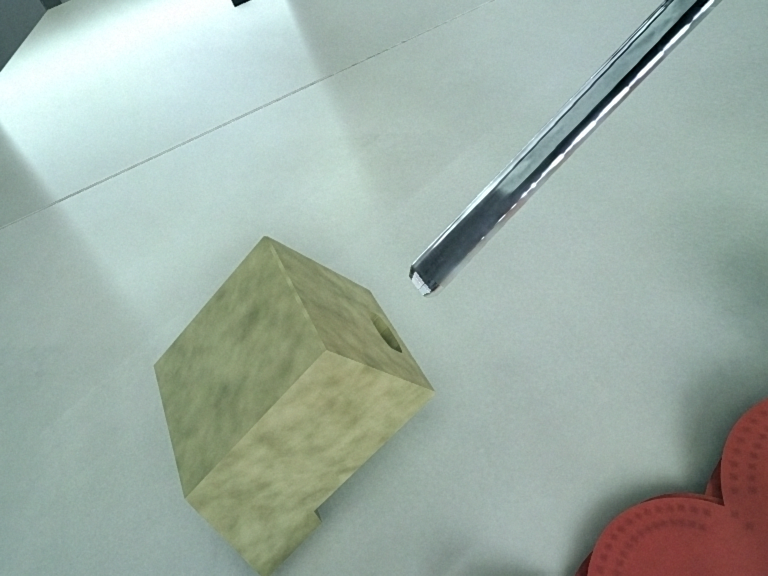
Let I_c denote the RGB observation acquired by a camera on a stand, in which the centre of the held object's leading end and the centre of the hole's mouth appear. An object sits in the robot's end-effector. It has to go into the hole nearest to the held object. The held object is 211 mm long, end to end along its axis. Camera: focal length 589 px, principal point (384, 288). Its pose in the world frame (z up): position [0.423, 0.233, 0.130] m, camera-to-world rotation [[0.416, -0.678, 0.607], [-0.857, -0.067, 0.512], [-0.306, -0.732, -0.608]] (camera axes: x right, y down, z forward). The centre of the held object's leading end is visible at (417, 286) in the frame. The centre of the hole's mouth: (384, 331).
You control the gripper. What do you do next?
Shift the object 1.7 mm to the right. Then slide it straight in.
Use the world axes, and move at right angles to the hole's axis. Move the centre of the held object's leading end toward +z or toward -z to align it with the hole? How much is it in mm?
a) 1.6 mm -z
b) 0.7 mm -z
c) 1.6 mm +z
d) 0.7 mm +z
a
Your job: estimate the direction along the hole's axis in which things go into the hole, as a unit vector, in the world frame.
[-0.61, 0.65, -0.46]
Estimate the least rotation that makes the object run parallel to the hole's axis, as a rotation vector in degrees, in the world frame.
[0, 0, 0]
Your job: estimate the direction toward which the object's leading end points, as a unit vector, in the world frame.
[-0.60, 0.65, -0.46]
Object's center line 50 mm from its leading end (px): (576, 122)
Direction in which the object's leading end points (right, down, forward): [-0.67, 0.70, 0.25]
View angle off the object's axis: 78 degrees
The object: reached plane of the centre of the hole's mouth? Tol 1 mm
No
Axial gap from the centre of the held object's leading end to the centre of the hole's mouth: 13.8 mm
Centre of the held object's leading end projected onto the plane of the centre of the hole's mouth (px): (378, 326)
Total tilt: 1 degree
